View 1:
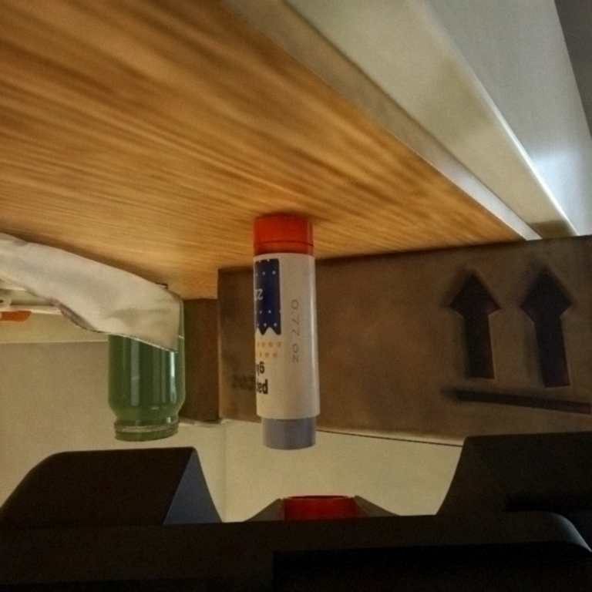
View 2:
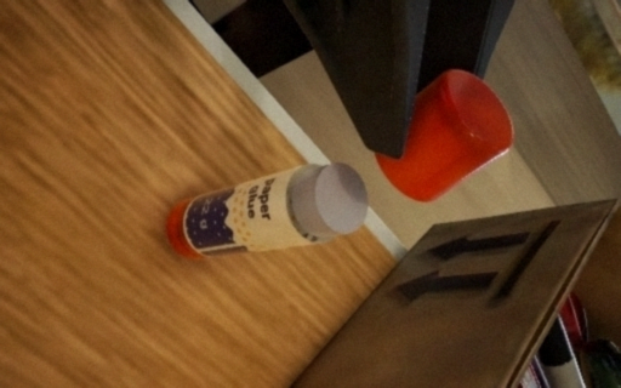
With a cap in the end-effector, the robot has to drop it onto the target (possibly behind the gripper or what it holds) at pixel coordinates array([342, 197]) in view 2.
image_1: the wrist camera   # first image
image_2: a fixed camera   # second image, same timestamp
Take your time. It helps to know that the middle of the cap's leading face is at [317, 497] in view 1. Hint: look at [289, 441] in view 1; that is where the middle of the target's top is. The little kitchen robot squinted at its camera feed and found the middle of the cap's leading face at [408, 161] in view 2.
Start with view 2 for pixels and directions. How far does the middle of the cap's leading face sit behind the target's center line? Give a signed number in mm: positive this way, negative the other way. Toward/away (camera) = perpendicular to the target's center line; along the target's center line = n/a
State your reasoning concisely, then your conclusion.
View 2: leading end at [408, 161], target at [342, 197]
View 1: leading end at [317, 497], target at [289, 441]
Let g be the gap along the axis, d the offset away from view 2's camera, and s the offset downward in view 2
s ≈ -5.9 mm
In view 2 it looks 21.0 mm out along the axis: 0.7 g + 0.72 d + 0.02 s = 21.0
In view 1 it looks 10.7 mm across the axis (right is positive): 1.0 d + 0.09 s = 10.7
Solving: g = 18.6 mm, d = 11.2 mm
Answer: 11.2

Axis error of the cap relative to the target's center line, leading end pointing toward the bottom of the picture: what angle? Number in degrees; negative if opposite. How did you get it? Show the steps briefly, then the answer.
Leading end at [408, 161]
20 mm back along its center line: [458, 123]
If it were straight, that would be at [466, 147]
The difference has a component of 24.9 px toward the top of the picture
At about 3.76 px/mm, that's 24.9 / 3.76 = 6.6 mm
Its back end leans asin(6.6 / 20) = 19° that way, so its leading end points toward the bottom of the picture
Answer: 19
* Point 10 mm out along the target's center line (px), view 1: [289, 467]
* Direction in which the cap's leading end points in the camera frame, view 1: [-0.01, -0.91, 0.41]
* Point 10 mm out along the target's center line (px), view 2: [366, 192]
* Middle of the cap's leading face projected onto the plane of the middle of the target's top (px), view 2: [363, 173]
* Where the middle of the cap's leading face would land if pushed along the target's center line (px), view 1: [316, 446]

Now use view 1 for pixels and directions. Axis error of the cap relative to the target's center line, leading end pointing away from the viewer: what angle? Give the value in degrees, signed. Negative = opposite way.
19

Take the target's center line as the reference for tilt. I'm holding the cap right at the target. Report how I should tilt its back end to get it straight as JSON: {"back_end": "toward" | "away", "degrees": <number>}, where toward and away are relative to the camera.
{"back_end": "away", "degrees": 19}
